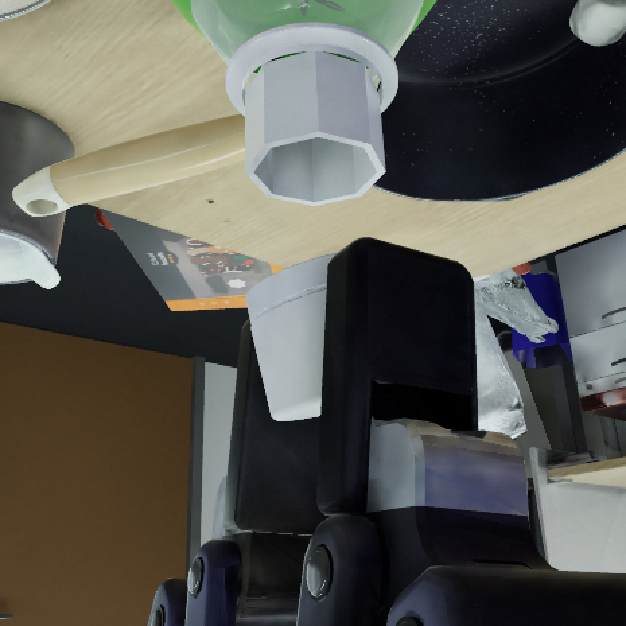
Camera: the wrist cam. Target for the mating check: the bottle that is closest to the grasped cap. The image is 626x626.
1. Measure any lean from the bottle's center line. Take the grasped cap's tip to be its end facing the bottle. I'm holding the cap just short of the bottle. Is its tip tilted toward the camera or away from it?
Toward the camera.
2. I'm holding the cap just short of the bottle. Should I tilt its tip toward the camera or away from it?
Away from the camera.
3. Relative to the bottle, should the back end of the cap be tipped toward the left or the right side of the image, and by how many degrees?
Toward the left side, 11 degrees
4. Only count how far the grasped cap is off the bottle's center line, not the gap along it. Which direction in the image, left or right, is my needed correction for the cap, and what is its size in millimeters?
Left, 2 mm
